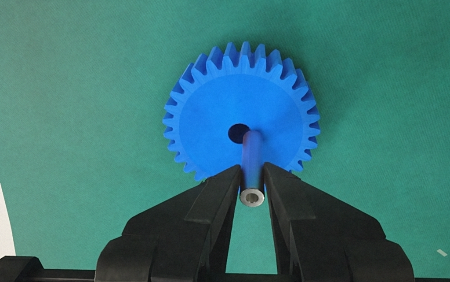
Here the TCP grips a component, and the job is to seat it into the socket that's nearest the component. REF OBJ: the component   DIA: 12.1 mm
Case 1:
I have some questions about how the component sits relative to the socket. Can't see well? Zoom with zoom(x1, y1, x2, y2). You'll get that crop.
zoom(220, 100, 320, 200)
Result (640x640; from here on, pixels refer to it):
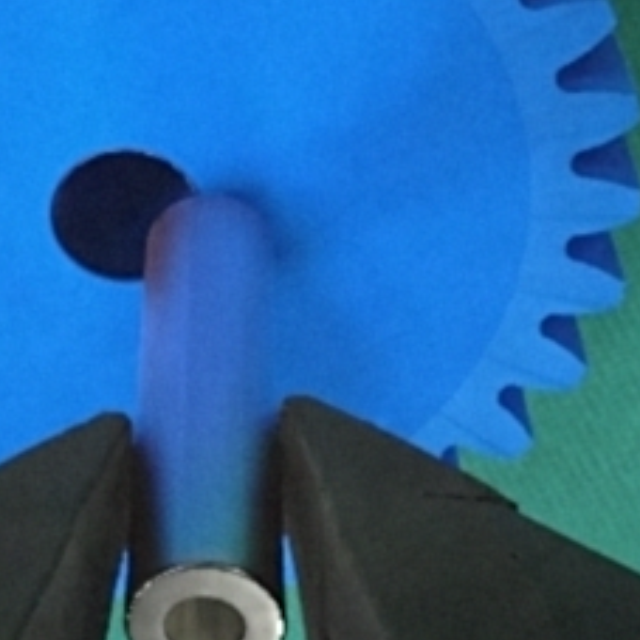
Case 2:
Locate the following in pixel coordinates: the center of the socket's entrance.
[126, 217]
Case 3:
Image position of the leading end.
[209, 246]
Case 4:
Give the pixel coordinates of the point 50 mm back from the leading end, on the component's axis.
[205, 597]
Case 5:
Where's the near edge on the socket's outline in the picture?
[129, 152]
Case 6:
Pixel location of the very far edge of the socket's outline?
[123, 278]
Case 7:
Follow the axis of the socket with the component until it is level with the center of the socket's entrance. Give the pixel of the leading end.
[209, 237]
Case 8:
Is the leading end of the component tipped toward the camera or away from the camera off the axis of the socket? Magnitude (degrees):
toward, 1.3 deg
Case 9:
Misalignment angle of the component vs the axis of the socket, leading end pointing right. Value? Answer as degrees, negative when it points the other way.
-0.3
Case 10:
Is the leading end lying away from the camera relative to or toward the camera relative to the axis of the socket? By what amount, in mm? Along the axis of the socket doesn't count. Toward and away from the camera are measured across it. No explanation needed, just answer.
away, 1.8 mm
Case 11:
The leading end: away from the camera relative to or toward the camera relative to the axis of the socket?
away
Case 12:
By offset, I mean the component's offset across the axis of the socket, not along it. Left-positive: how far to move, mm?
8.2 mm
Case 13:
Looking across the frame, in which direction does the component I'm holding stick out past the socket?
To the right.
